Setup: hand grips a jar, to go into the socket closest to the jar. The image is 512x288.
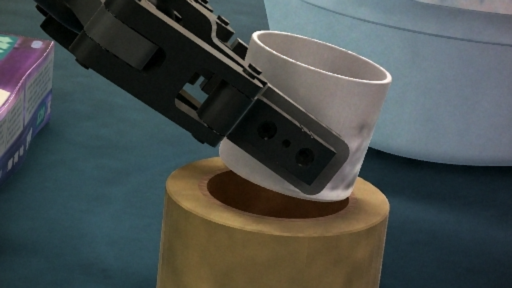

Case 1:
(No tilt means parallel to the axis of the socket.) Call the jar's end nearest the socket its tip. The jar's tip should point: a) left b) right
b
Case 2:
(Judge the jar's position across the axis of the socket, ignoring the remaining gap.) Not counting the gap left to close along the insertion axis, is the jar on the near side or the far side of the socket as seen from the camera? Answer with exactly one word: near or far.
near
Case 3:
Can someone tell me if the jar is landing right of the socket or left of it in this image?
It's landing right of it.
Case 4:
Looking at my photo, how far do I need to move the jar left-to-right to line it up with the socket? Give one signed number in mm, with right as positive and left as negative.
-1.3 mm
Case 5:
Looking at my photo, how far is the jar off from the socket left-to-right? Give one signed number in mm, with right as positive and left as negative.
+1.3 mm
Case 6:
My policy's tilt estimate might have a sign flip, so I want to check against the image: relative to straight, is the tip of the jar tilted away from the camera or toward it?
The tip is tilted toward the camera.
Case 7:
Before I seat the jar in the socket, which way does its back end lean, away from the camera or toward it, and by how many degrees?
Away from the camera, by 4 degrees.
